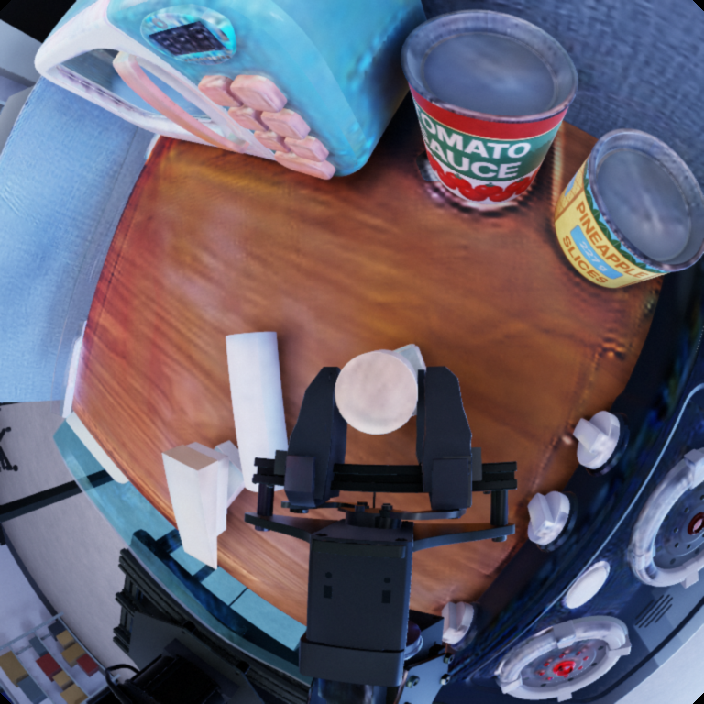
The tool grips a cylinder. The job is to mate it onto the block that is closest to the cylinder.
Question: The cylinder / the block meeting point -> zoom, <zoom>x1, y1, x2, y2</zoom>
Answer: <zoom>310, 260, 510, 460</zoom>
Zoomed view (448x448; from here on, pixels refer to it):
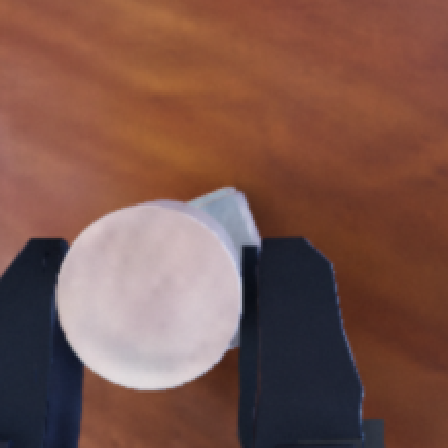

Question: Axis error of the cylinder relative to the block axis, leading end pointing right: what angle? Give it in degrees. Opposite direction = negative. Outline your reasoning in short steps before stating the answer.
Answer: Leading end at x=164, y=276
20 mm back along its center line: x=153, y=291
If it were straight, that would be at x=142, y=292
The difference has a component of 11.5 px right
At about 5.74 px/mm, that's 11.5 / 5.74 = 2.0 mm
Its rear end leans asin(2.0 / 20) = 6° that way, so its leading end points left
Answer: -6

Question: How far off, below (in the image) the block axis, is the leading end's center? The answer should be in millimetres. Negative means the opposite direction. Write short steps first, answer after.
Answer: Leading end at x=164, y=276, block at x=189, y=287
Gap along the axis ≈ 4.2 mm
Pushed straight on, it lands at x=168, y=273
Its miss has a component of 12.9 px up in the image
Scale that way ≈ 4.91 px/mm
Offset = 12.9 / 4.91 = 2.6 mm
Answer: -2.6

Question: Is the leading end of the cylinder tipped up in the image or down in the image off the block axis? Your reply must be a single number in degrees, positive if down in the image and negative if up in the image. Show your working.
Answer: Leading end at x=164, y=276
20 mm back along its center line: x=153, y=291
If it were straight, that would be at x=142, y=292
The difference has a component of 1.4 px up in the image
At about 5.78 px/mm, that's 1.4 / 5.78 = 0.2 mm
Its rear end leans asin(0.2 / 20) = 1° that way, so its leading end points down in the image
Answer: 1

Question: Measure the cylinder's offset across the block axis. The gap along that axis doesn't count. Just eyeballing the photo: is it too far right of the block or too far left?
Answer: It's too far left.
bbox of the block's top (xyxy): [92, 189, 288, 378]
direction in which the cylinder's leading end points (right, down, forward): [0.18, -0.03, 0.98]
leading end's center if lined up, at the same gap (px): x=185, y=290
